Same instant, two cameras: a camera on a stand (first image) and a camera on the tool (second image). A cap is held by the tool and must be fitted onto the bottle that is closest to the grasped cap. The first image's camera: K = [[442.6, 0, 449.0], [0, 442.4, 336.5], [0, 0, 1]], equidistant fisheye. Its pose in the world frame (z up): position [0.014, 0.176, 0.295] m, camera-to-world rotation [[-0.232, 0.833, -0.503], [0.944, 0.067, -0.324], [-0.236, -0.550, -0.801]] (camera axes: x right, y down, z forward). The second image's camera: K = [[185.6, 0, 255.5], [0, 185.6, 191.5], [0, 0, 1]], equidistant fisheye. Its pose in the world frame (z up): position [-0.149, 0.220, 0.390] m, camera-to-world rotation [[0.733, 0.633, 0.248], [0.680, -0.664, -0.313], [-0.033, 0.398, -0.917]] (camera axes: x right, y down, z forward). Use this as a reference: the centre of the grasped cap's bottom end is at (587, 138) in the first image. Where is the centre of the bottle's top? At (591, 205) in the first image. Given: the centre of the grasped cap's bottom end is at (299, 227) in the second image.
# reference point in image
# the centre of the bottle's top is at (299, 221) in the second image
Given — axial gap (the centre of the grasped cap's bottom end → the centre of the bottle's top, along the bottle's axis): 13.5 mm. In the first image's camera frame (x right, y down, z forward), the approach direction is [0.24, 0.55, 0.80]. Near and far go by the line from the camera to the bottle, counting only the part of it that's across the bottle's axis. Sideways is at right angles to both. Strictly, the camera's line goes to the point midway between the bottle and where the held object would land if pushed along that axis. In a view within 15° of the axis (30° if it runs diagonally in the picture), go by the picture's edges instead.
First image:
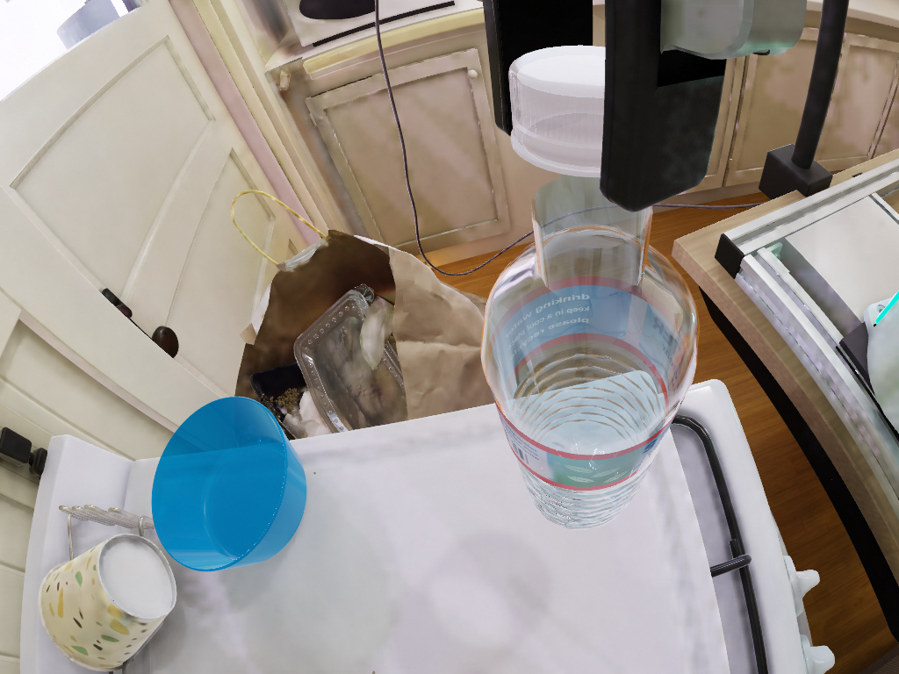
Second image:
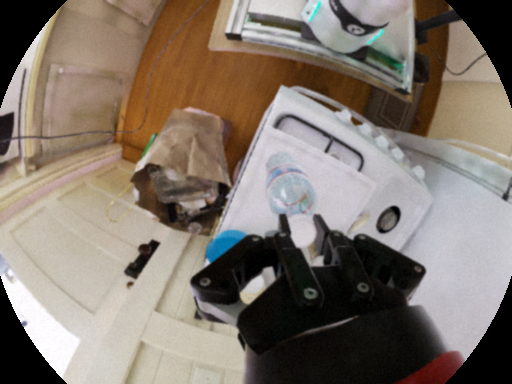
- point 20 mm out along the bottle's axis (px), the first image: (588, 117)
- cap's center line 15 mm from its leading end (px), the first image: (586, 62)
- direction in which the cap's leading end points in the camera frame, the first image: [0.16, 0.61, 0.77]
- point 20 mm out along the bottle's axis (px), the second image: (303, 233)
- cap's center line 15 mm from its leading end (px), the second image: (301, 235)
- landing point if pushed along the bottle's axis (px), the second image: (296, 219)
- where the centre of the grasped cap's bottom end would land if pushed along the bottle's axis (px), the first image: (589, 194)
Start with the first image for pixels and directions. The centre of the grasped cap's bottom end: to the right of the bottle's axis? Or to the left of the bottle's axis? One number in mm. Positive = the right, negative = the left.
-0.4
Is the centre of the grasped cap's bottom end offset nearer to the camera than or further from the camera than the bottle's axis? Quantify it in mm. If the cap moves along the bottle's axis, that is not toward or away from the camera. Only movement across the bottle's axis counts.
further, 3.5 mm
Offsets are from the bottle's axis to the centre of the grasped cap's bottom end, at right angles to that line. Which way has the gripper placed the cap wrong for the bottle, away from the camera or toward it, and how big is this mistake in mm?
Away from the camera, 3.5 mm.
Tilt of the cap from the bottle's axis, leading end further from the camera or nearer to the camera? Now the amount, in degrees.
nearer, 5°
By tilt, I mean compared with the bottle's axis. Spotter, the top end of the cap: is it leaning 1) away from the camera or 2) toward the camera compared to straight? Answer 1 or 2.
1
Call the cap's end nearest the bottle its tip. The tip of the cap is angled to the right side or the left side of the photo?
It is angled to the left side.
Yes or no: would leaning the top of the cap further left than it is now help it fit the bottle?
yes
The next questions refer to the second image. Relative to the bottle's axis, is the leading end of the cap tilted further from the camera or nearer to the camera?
further
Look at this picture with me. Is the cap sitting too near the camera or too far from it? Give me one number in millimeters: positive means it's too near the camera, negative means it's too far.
+2.9 mm
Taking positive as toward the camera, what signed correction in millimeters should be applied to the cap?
-2.9 mm
